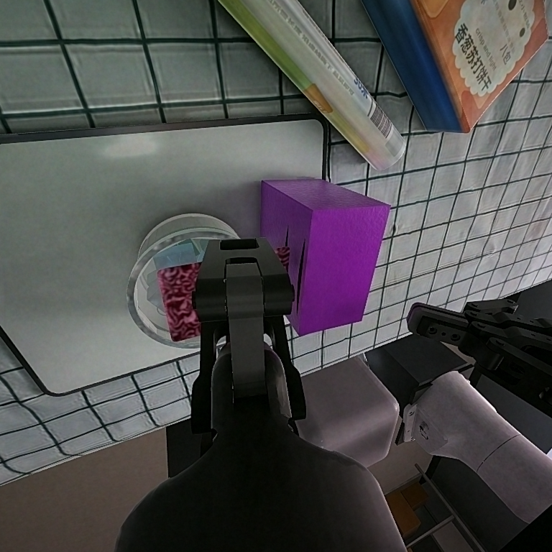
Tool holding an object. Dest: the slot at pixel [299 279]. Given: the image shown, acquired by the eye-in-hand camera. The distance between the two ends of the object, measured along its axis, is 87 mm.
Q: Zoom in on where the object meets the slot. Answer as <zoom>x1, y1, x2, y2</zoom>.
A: <zoom>130, 190, 340, 400</zoom>
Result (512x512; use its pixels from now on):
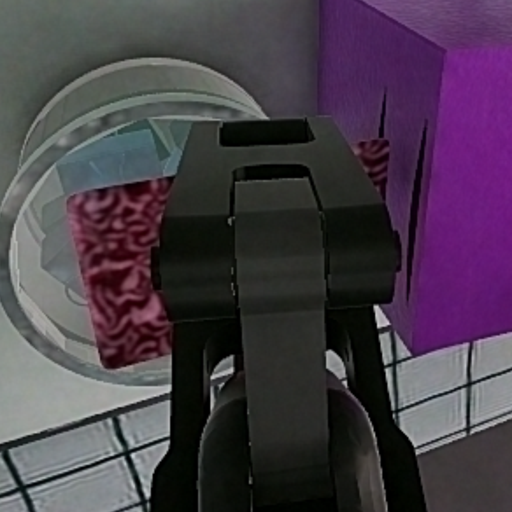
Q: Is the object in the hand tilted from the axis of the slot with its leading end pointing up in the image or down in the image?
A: Up
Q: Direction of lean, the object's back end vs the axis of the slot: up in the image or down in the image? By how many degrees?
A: Down, 3.2°
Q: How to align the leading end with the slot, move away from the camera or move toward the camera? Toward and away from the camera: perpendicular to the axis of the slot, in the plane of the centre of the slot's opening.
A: Toward
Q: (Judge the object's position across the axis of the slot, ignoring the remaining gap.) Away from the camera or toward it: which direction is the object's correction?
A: Toward the camera.
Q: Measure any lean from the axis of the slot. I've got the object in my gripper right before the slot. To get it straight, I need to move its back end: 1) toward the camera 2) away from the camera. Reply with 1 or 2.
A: 2
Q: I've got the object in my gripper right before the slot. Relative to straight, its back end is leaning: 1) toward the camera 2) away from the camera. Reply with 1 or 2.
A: 1
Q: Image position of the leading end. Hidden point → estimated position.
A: (385, 220)
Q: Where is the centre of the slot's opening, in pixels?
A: (413, 217)
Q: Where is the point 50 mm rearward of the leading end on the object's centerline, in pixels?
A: (224, 255)
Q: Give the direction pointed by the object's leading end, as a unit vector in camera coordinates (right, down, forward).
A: [0.91, -0.19, 0.38]
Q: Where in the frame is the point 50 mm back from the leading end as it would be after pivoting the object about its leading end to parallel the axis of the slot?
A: (221, 246)
